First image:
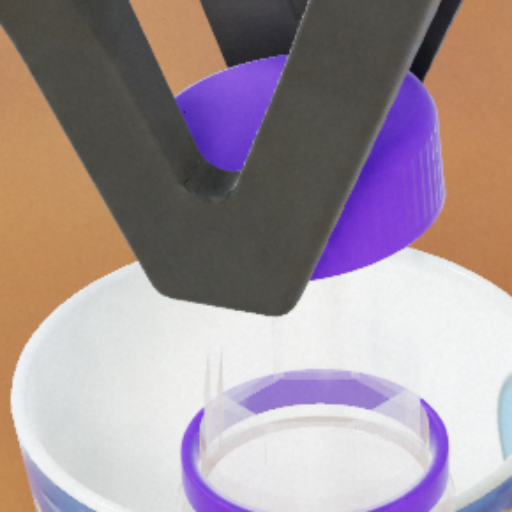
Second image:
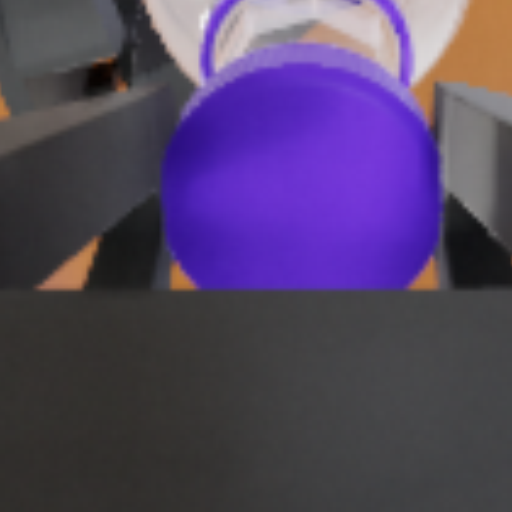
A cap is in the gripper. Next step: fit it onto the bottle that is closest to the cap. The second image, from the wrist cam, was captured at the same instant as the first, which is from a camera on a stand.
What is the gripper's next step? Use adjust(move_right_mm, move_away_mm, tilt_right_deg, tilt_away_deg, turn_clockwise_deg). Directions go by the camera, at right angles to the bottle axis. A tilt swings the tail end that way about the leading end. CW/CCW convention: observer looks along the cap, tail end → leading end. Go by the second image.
adjust(0.4, 0.5, 1, 7, 0)
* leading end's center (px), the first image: (303, 210)
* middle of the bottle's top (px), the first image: (313, 367)
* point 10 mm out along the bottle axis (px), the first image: (311, 289)
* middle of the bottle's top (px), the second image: (307, 96)
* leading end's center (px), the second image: (303, 167)
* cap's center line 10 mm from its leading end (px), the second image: (301, 204)
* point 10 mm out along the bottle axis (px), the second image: (306, 132)
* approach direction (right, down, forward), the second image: [0.01, -0.43, 0.90]
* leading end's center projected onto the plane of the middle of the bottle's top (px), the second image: (304, 92)
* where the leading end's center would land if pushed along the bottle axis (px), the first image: (307, 369)
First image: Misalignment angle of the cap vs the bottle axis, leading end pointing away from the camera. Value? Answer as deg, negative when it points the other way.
-2
